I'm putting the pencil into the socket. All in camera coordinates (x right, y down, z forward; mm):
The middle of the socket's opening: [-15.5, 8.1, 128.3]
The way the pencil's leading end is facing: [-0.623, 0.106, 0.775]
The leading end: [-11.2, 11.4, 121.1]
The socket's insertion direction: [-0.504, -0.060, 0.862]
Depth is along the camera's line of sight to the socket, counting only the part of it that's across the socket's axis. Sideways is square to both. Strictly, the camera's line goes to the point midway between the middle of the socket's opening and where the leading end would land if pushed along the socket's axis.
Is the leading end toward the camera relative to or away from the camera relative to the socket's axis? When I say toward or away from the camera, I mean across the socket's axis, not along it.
away
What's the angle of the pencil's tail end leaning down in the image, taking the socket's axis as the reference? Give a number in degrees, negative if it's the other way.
-12
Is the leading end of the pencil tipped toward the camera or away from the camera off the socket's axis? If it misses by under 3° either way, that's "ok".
toward
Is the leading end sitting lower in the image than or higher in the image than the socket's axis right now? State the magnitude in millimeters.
lower, 3 mm
